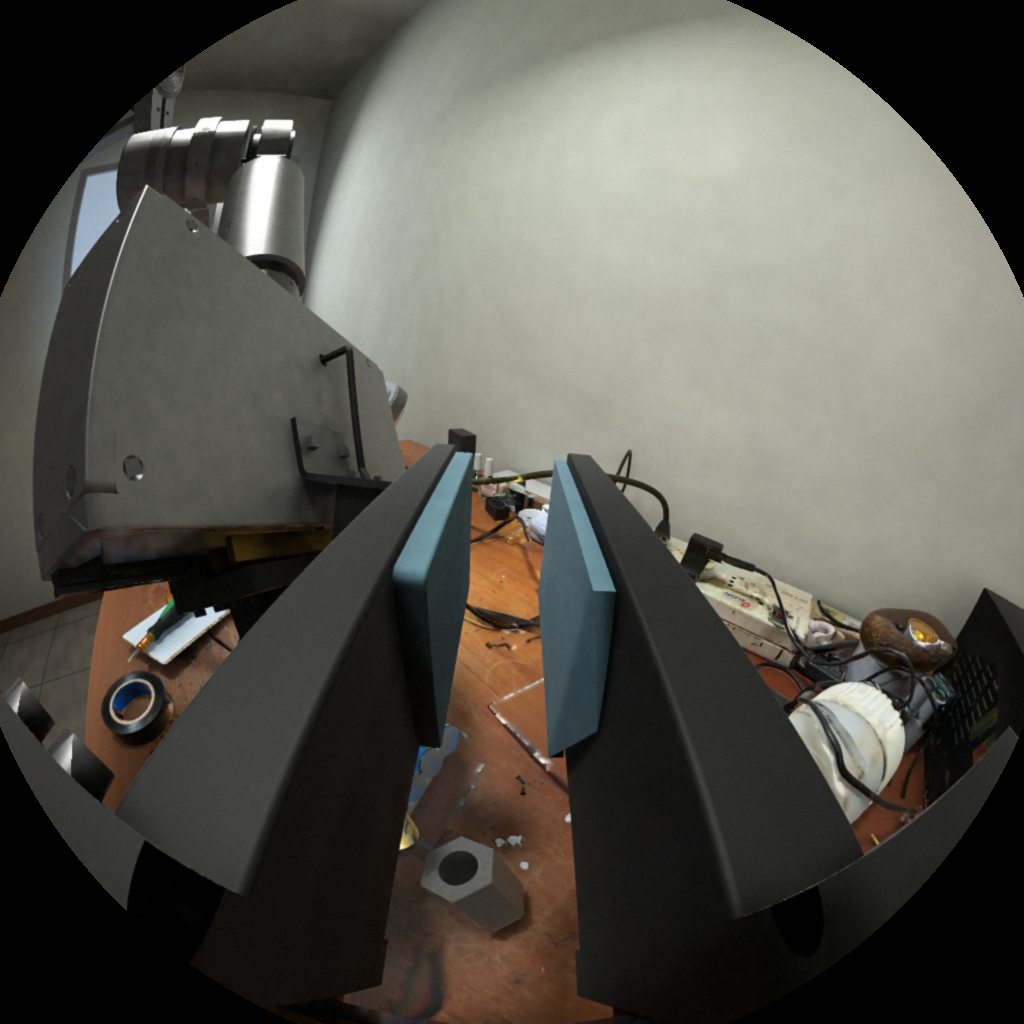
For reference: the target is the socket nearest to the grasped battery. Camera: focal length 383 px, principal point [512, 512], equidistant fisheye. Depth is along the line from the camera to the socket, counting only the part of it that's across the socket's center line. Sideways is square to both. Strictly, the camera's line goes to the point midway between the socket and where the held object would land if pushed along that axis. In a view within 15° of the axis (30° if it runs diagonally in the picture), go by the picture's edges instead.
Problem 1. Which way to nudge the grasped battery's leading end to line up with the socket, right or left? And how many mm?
Right, 8.4 mm

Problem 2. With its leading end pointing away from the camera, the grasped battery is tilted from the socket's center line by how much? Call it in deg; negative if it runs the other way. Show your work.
Leading end at [402, 838]
10 mm back along its center line: [391, 821]
If it were straight, that would be at [390, 824]
The difference has a component of 2.7 px away from the camera
At about 1.81 px/mm, that's 2.7 / 1.81 = 1.5 mm
Its rear end leans asin(1.5 / 10) = 9° that way, so its leading end points towards the camera
Answer: -9
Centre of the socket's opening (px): [456, 867]
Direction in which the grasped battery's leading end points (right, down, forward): [0.31, 0.95, -0.03]
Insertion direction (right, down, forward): [0.30, 0.94, 0.16]
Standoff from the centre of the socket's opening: 28.2 mm
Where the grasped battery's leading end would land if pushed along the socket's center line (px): [433, 870]
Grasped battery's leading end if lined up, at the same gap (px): [427, 835]
